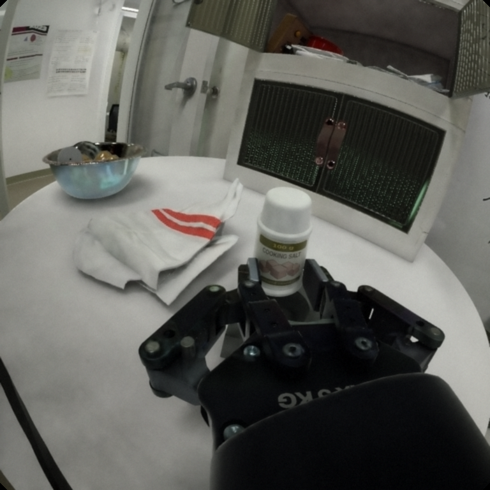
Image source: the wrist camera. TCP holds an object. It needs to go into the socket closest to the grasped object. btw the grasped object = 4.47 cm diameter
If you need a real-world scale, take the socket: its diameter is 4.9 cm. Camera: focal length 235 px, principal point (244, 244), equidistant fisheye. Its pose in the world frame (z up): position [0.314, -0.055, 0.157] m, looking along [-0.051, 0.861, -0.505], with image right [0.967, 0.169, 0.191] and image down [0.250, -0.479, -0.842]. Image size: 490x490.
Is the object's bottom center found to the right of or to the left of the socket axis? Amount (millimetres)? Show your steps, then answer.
Bottom at (275, 275), socket at (281, 303)
Gap along the axis ≈ 18.3 mm
Pushed straight in, it lands at (269, 292)
Its miss has a component of 14.7 px to the left
Scale that way ≈ 1.21 px/mm
Offset = 14.7 / 1.21 = 12.1 mm
Answer: left, 12.1 mm
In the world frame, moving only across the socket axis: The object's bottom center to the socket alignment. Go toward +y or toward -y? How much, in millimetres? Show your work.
Move to the right ≈ 12.1 mm, along [0.99, -0.17, 0.00]
Move further from the camera ≈ -7.3 mm, along [0.17, 0.99, 0.00]
y: 12.1 × -0.17 + -7.3 × 0.99 = -9.3 mm
Answer: -y, 9.3 mm
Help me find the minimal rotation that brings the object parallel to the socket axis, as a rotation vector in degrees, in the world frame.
[-8, 7, 0]
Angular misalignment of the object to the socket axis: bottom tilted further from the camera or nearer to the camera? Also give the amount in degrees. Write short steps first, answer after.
If it were straight, the object would be seen about 54° from end-on
It's seen about 46° from end-on
Its upper end leans 54 - 46 = 8° nearer to the camera, so its bottom points further from the camera
Answer: further, 8°
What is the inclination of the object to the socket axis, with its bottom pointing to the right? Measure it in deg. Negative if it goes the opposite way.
6
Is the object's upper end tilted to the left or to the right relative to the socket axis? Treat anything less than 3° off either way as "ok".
left
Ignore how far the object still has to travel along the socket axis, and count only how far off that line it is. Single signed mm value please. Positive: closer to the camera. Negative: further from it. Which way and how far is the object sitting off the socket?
-7.3
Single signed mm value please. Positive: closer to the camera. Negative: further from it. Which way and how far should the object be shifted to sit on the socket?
7.3
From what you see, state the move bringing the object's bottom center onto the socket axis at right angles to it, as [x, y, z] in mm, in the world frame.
[10.7, -9.3, 0.0]
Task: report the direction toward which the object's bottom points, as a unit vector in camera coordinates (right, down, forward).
[-0.04, 0.80, 0.60]
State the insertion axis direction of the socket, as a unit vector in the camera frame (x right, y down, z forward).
[-0.19, 0.84, 0.51]
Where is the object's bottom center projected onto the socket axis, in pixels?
(288, 286)
